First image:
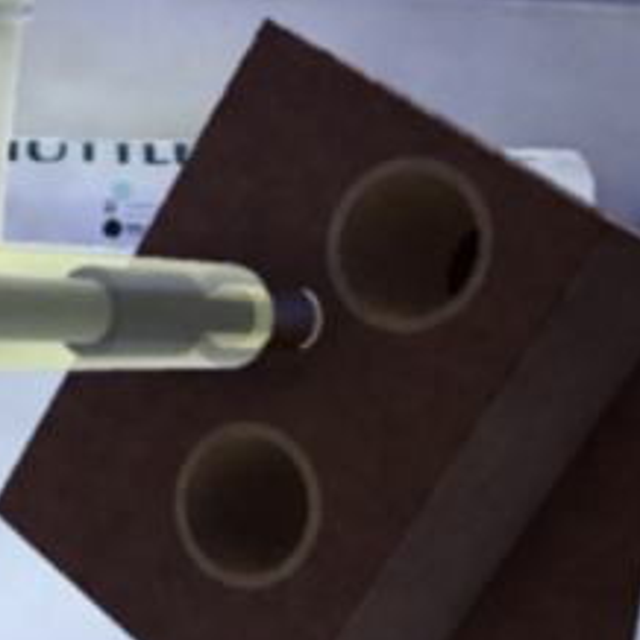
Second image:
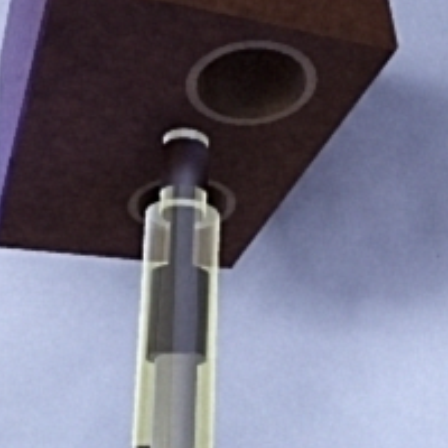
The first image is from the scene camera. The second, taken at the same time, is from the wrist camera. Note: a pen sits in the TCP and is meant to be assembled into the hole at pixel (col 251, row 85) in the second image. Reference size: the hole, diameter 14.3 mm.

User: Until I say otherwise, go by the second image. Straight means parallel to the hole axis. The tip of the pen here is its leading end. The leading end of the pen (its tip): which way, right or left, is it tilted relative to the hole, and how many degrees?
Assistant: Right, 5.6°
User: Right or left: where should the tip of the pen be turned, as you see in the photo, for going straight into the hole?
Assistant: left
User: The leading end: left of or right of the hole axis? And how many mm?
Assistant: 9.3 mm left
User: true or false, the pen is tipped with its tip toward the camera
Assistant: true
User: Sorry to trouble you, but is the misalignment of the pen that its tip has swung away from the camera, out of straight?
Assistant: No
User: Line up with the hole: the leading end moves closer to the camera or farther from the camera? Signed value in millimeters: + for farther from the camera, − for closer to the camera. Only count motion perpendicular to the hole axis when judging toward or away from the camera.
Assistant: -9.0
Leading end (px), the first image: x=296, y=318
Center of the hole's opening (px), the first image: x=406, y=244
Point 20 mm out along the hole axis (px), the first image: x=314, y=214
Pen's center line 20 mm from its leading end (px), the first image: x=171, y=314
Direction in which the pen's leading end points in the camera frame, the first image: [0.62, -0.03, 0.79]
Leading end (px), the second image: x=185, y=140
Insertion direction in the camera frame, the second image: [-0.11, -0.90, 0.43]
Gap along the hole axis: 1.4 mm
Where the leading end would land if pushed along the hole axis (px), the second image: x=185, y=131
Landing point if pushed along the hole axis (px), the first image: x=302, y=319
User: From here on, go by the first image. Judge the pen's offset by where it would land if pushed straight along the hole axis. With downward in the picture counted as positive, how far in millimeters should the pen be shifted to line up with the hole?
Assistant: -9.5 mm
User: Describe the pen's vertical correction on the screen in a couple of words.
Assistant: Move it up
